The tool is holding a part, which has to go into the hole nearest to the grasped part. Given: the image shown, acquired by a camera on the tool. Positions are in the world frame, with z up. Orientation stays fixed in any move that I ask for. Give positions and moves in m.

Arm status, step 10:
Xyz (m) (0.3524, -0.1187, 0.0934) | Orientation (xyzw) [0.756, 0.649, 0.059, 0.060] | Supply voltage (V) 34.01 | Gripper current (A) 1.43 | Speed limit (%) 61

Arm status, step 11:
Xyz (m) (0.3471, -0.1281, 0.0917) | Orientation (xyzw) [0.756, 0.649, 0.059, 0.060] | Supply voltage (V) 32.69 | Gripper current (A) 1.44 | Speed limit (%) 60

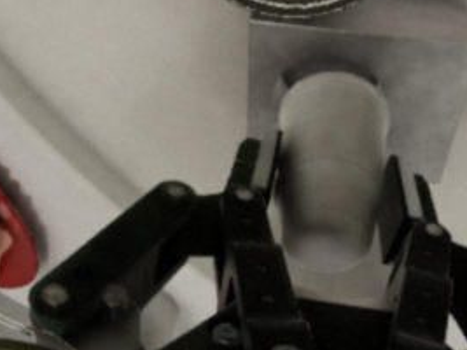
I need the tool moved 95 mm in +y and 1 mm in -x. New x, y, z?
(0.3461, -0.0331, 0.0917)
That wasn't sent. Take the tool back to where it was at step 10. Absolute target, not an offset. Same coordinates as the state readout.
(0.3524, -0.1187, 0.0934)
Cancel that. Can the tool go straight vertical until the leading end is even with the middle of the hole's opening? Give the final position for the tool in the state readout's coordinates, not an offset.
(0.3471, -0.1281, 0.0752)
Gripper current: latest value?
1.44 A
